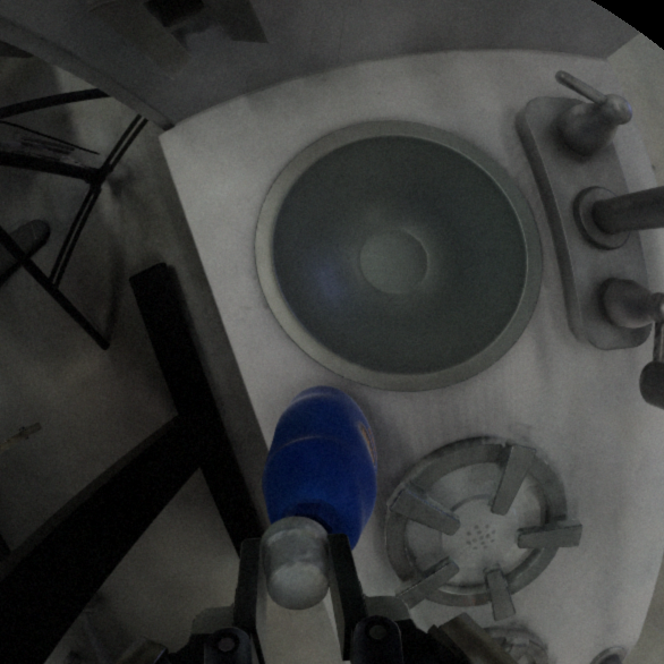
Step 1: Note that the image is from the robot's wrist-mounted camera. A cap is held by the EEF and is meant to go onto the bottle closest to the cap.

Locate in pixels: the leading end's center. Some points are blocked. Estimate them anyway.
[295, 546]
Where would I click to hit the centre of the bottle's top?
[307, 535]
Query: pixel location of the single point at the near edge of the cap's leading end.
[302, 515]
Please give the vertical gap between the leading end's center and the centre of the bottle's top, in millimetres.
8.1 mm
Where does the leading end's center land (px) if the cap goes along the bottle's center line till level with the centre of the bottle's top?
[298, 533]
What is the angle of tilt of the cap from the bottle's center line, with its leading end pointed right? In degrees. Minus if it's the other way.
-11
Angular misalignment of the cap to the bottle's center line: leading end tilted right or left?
left
